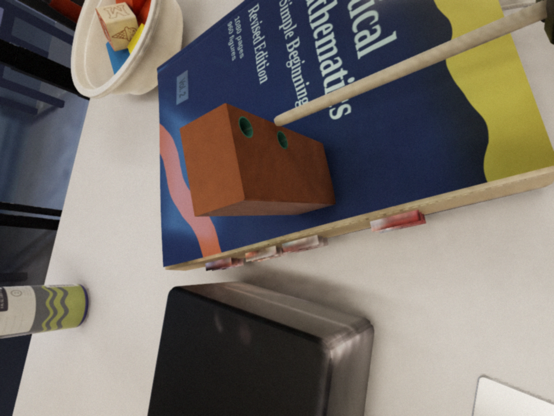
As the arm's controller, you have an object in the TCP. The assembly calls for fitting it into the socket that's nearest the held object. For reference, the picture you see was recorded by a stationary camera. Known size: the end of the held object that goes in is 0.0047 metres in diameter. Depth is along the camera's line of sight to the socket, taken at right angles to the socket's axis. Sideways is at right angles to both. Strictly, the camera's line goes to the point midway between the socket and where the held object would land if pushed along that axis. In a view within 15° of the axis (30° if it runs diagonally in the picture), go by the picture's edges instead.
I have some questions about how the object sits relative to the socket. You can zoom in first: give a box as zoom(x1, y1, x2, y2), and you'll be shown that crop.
zoom(230, 90, 330, 190)
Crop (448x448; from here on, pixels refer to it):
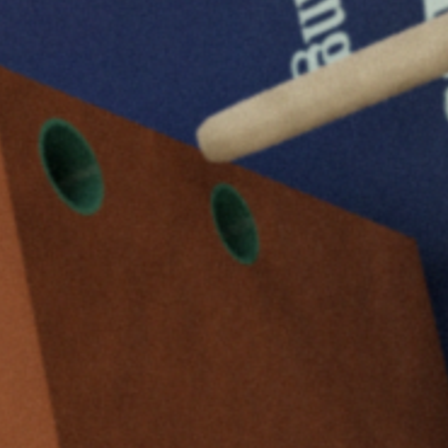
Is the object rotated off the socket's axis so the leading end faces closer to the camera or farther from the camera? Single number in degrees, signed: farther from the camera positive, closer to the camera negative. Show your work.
If it were straight, the object would be seen about 64° from end-on
It's seen about 68° from end-on
Its rear end leans 68 - 64 = 4° farther from the camera, so its leading end points closer to the camera
Answer: -4
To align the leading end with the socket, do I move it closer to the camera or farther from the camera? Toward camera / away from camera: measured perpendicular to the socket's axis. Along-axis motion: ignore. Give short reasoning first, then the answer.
Leading end at x=206, y=144, socket at x=235, y=224
Gap along the axis ≈ 2.3 mm
Pushed straight in, it lands at x=186, y=154
Its miss has a component of 17.8 px closer to the camera
Scale that way ≈ 4.7 px/mm
Offset = 17.8 / 4.7 = 3.8 mm
Answer: farther
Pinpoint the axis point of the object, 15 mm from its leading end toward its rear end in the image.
x=350, y=84
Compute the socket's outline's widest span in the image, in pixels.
77 px
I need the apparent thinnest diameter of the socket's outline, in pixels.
34 px
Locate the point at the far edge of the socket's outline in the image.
x=250, y=216
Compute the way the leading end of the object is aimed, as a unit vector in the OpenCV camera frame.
[-0.86, 0.24, 0.45]
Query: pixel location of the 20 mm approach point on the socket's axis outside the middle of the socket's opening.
x=418, y=146
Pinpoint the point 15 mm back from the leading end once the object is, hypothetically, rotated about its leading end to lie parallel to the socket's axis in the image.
x=345, y=80
